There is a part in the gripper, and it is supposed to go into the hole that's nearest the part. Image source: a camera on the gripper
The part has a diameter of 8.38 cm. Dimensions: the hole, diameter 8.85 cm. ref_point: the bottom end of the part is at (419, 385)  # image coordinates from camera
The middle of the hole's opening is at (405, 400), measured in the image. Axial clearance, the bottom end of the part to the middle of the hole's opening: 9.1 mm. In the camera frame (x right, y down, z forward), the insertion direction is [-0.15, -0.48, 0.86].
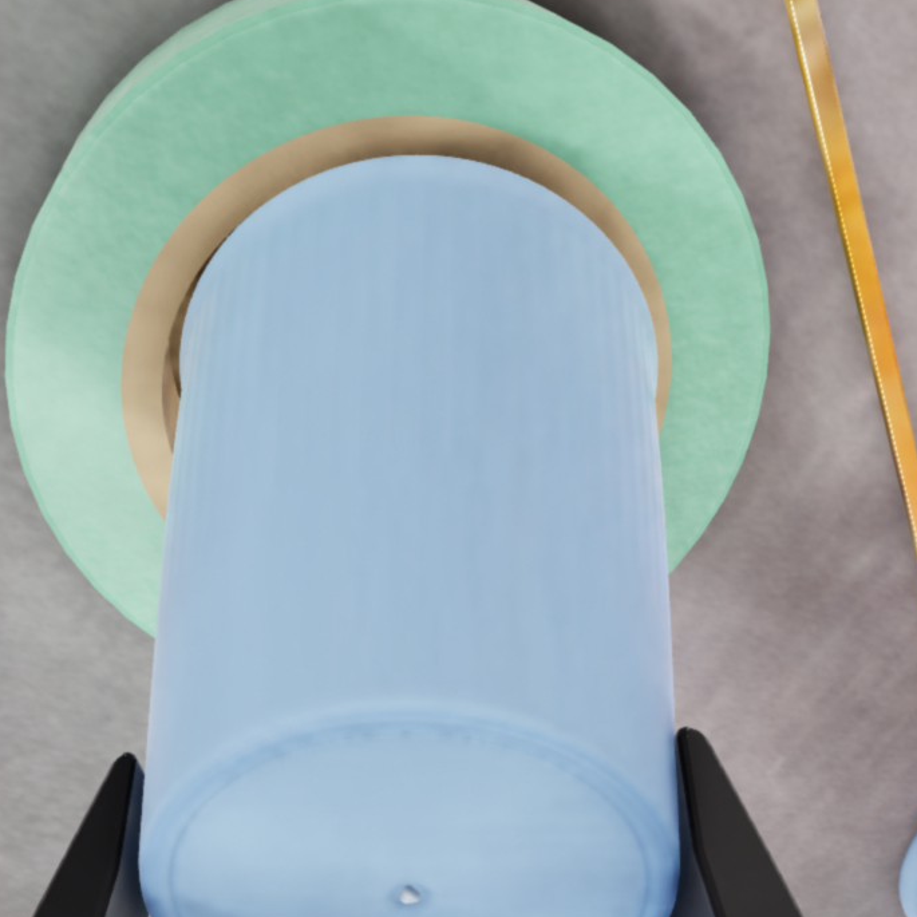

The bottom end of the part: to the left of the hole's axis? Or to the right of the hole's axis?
Right
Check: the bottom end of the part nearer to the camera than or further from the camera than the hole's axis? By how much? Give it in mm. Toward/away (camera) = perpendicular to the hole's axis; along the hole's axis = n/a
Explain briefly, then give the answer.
Leading end at (419, 385), hole at (405, 400)
Gap along the axis ≈ 9.1 mm
Pushed straight in, it lands at (412, 366)
Its miss has a component of 29.8 px nearer to the camera
Scale that way ≈ 4.95 px/mm
Offset = 29.8 / 4.95 = 6.0 mm
Answer: 6.0 mm nearer
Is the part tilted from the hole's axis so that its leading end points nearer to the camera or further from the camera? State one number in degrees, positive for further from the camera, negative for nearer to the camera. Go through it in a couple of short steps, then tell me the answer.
Leading end at (419, 385)
50 mm back along its center line: (415, 561)
If it were straight, that would be at (468, 525)
The difference has a component of 20.6 px further from the camera
At about 5.97 px/mm, that's 20.6 / 5.97 = 3.5 mm
Its back end leans asin(3.5 / 50) = 4° that way, so its leading end points nearer to the camera
Answer: -4
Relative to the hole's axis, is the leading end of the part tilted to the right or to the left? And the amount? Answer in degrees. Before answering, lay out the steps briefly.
Leading end at (419, 385)
50 mm back along its center line: (415, 561)
If it were straight, that would be at (468, 525)
The difference has a component of 61.5 px to the left
At about 7.04 px/mm, that's 61.5 / 7.04 = 8.7 mm
Its back end leans asin(8.7 / 50) = 10° that way, so its leading end points to the right
Answer: 10 degrees right
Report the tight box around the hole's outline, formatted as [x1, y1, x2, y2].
[162, 159, 633, 599]
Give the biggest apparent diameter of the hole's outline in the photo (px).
476
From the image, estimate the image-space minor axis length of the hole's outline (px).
433
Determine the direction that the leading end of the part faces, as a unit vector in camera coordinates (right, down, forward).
[0.00, -0.58, 0.81]
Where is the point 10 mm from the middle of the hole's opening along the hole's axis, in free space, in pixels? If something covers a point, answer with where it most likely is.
(412, 422)
